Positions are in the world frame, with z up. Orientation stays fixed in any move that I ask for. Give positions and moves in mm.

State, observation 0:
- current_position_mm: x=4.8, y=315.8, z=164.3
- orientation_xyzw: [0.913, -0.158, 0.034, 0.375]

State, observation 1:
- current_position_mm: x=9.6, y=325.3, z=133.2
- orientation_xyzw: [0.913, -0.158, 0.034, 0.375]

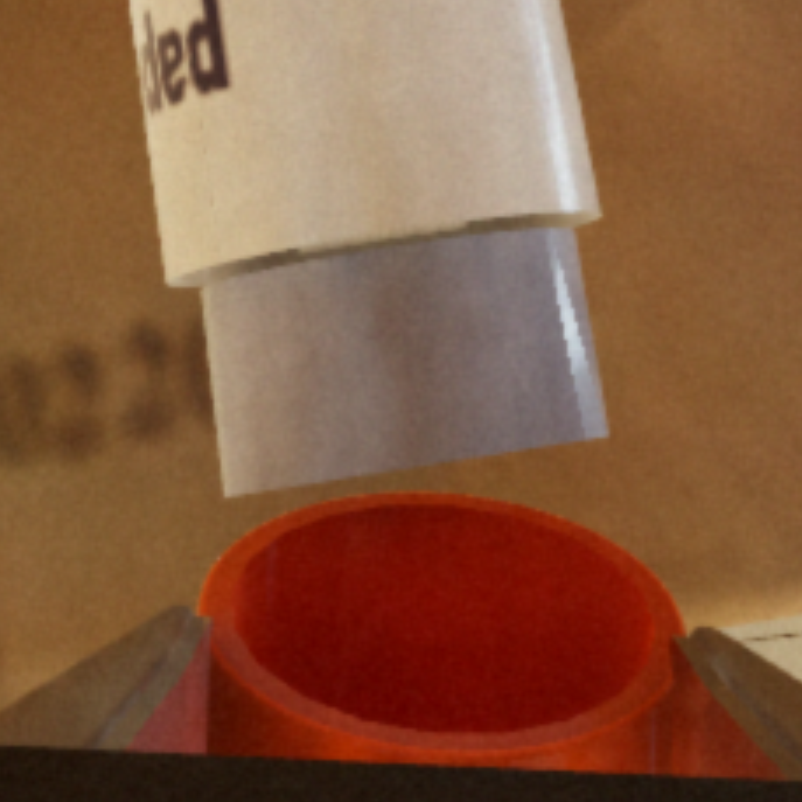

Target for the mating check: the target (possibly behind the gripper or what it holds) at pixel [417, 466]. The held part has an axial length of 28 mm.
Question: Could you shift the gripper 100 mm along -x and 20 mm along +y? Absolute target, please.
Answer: x=-90.4, y=345.3, z=133.2

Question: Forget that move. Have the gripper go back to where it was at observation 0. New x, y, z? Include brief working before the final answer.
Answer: Now at x=9.6, y=325.3, z=133.2
Move by x=-4.8, y=-9.5, z=31.1
x: 9.6 - 4.8 = 4.8
y: 325.3 - 9.5 = 315.8
z: 133.2 + 31.1 = 164.3
So: x=4.8, y=315.8, z=164.3
